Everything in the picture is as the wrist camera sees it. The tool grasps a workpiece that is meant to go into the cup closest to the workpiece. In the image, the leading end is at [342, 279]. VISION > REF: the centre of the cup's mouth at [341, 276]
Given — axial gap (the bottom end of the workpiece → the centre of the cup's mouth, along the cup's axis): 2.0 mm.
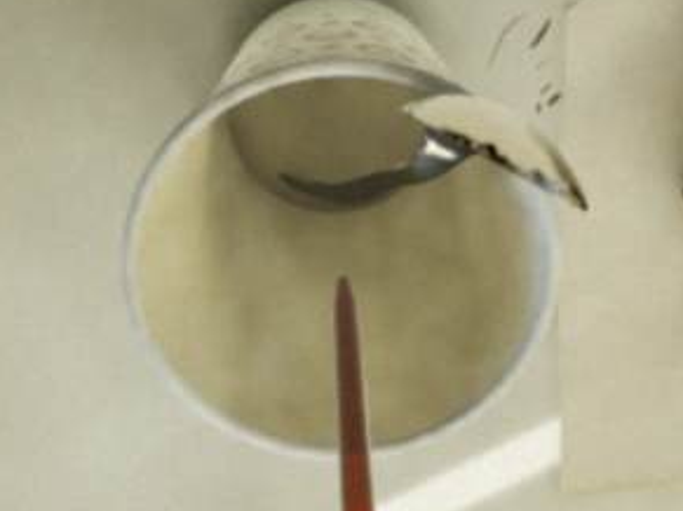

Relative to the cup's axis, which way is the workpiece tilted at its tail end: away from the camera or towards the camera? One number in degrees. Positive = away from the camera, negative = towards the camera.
4
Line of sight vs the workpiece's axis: 28 degrees
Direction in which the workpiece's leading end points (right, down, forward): [0.01, -0.51, 0.86]
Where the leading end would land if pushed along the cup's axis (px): [342, 275]
